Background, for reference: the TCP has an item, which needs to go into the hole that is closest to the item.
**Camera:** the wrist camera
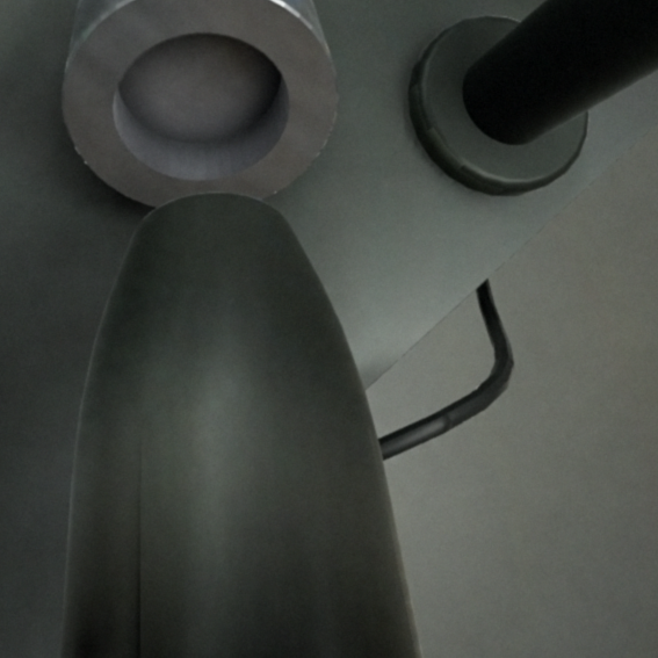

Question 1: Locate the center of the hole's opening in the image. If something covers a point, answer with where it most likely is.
[202, 112]
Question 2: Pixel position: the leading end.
[211, 237]
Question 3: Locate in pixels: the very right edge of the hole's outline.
[289, 106]
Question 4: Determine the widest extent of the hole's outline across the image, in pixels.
176
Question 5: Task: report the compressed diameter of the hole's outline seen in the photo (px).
146
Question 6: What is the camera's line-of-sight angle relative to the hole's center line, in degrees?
34.4
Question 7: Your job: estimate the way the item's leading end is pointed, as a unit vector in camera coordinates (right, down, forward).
[-0.08, -0.78, 0.62]
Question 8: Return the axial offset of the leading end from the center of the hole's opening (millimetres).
34.6
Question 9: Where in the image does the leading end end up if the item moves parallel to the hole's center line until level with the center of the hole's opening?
[202, 112]
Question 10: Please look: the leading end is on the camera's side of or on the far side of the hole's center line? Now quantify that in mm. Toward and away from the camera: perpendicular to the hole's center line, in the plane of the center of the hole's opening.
0.0 mm
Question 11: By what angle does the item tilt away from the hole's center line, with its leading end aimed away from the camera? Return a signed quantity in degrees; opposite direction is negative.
-9.4
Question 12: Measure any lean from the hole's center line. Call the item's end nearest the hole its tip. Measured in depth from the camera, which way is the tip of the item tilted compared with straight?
Toward the camera
